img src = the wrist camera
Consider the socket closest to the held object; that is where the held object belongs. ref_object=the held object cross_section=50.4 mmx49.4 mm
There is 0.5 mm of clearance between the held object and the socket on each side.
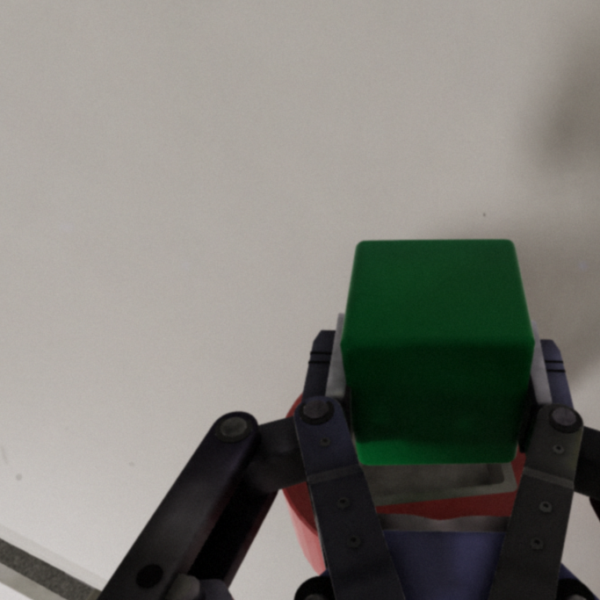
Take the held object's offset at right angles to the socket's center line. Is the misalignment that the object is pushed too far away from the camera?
No
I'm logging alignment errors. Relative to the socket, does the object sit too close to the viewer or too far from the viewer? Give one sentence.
It sits too close to the viewer.
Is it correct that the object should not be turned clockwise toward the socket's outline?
Yes
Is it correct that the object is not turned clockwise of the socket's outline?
No
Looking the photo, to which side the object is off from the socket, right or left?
Right
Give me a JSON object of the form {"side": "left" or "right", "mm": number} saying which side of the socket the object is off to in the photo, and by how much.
{"side": "right", "mm": 3}
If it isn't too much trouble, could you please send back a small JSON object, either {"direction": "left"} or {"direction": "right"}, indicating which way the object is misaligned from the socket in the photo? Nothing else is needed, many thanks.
{"direction": "right"}
